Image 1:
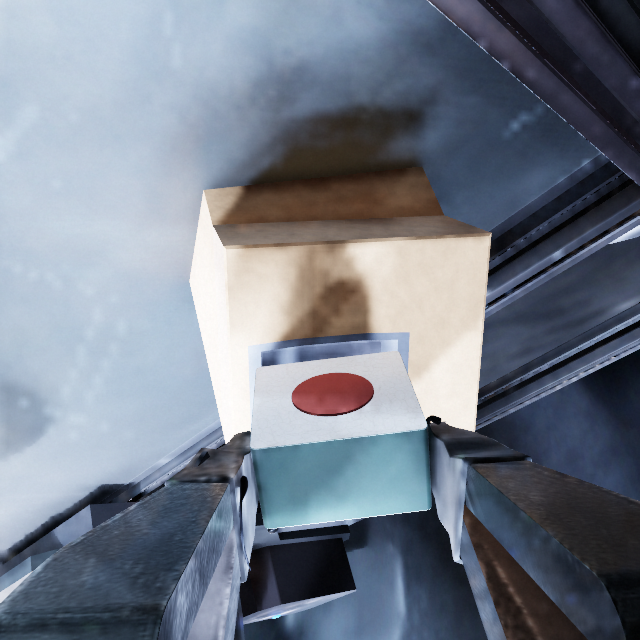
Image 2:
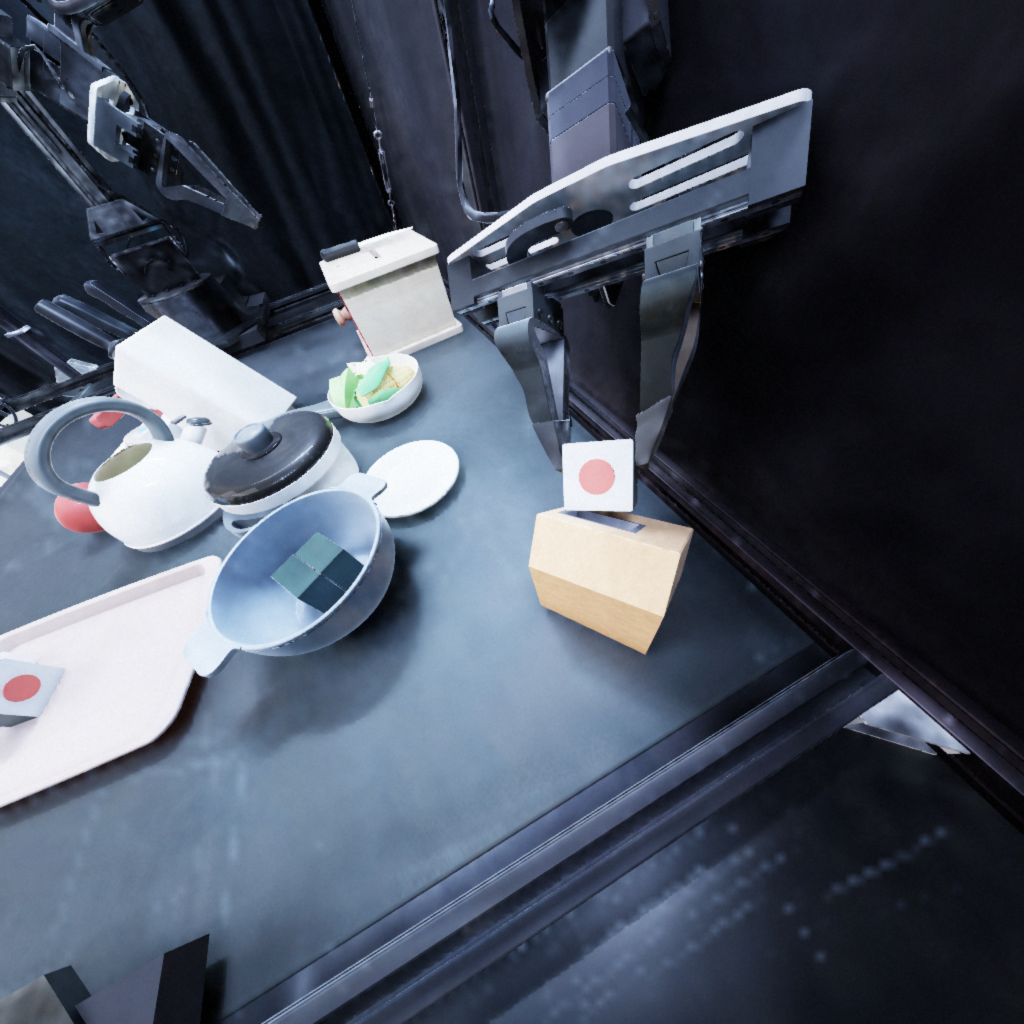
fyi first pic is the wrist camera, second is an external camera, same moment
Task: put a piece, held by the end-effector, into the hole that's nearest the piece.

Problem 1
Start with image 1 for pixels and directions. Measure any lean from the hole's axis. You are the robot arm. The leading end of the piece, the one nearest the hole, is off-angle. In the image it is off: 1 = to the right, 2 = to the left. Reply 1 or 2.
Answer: 1
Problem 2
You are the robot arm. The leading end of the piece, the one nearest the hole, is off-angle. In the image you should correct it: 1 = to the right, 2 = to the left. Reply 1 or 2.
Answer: 2
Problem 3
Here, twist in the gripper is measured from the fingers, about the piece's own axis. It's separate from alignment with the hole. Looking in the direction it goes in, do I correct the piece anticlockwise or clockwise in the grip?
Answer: clockwise
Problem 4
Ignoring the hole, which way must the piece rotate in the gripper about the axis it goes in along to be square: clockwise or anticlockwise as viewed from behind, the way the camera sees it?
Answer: clockwise
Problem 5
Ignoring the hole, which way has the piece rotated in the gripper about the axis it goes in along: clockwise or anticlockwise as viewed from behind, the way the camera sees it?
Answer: anticlockwise
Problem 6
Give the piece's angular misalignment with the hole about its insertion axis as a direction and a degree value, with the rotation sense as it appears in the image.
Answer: anticlockwise 7 deg
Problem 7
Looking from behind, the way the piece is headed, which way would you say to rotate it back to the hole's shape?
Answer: Clockwise.
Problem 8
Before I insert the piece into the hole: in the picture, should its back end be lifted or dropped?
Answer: Lifted
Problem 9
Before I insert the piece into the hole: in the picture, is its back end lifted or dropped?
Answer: Dropped
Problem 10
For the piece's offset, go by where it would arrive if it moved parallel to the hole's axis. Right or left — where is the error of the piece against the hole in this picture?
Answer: Left
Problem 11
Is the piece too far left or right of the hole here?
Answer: left
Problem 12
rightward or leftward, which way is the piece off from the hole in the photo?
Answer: leftward
